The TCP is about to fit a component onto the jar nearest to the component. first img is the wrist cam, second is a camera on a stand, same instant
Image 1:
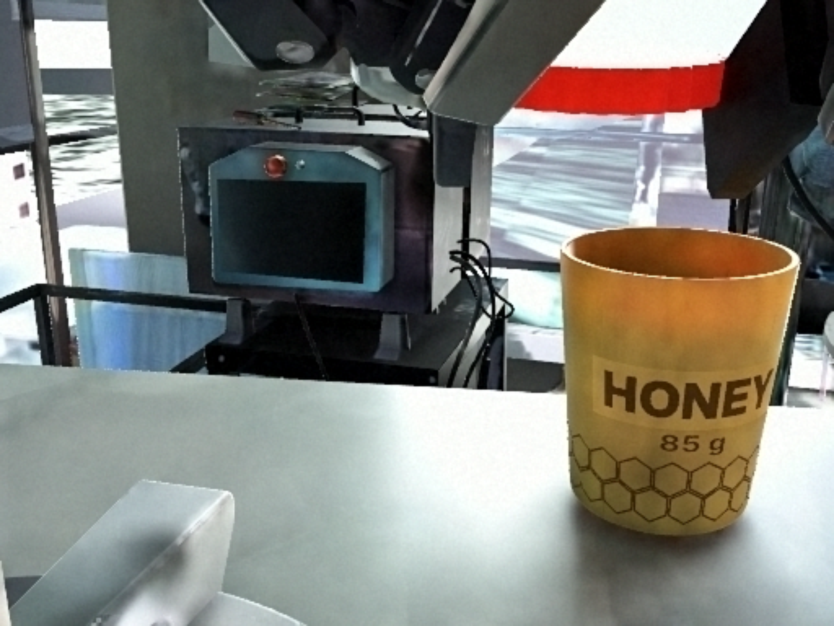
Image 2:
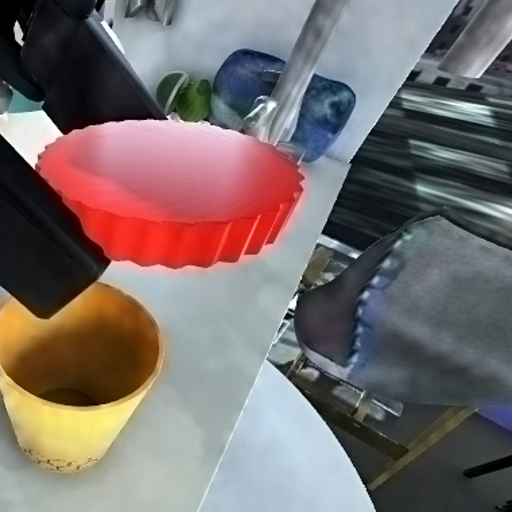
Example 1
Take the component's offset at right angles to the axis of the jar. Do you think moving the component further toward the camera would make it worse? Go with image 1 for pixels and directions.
No
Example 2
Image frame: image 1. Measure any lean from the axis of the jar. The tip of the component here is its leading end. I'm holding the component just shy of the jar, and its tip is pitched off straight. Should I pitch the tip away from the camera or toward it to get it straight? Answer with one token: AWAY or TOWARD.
TOWARD
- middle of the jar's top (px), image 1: (675, 249)
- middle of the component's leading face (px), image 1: (586, 93)
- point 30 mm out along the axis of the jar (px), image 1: (690, 91)
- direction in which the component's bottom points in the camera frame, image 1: [-0.01, 0.92, 0.38]
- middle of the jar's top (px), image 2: (77, 332)
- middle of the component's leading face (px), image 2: (156, 199)
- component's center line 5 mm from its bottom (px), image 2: (161, 173)
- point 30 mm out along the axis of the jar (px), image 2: (91, 223)
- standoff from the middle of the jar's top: 29.3 mm
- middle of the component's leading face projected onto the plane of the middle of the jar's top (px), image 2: (127, 301)
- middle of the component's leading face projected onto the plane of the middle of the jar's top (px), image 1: (577, 241)
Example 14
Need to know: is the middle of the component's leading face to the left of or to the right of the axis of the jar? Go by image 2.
right
